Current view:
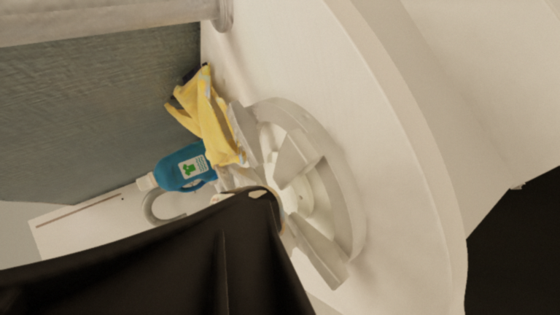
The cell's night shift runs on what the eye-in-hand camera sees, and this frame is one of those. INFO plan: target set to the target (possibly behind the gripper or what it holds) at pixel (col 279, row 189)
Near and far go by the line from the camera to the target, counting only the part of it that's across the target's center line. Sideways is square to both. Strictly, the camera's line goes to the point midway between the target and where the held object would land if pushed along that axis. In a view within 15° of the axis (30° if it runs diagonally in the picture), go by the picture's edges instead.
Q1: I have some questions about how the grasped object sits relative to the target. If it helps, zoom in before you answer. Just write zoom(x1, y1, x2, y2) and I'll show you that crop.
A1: zoom(220, 115, 420, 315)
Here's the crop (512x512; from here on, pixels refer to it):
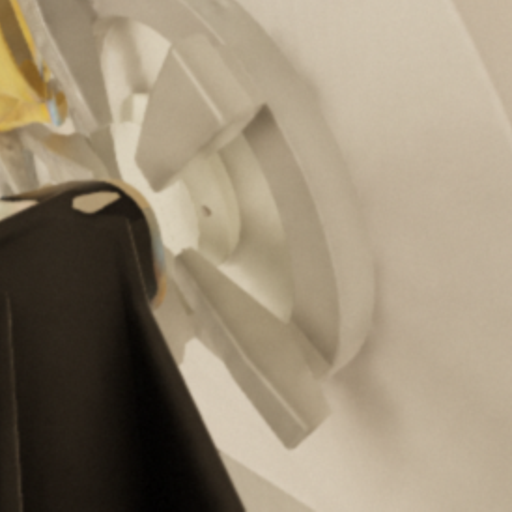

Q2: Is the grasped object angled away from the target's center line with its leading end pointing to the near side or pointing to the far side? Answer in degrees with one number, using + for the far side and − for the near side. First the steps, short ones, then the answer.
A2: If it were straight, the grasped object would be seen about 75° from end-on
It's seen about 47° from end-on
Its rear end leans 75 - 47 = 28° to the near side, so its leading end points to the far side
Answer: +28

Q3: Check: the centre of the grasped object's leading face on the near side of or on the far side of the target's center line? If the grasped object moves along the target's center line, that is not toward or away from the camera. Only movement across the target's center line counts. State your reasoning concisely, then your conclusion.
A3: Leading end at (115, 244), target at (152, 190)
Gap along the axis ≈ 25.2 mm
Pushed straight on, it lands at (204, 193)
Its miss has a component of 43.0 px to the near side
Scale that way ≈ 1.48 px/mm
Offset = 43.0 / 1.48 = 29.1 mm
Answer: Near side

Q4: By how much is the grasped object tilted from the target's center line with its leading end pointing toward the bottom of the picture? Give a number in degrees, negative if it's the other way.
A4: +1
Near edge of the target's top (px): (178, 173)
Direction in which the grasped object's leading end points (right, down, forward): [0.60, -0.16, 0.78]
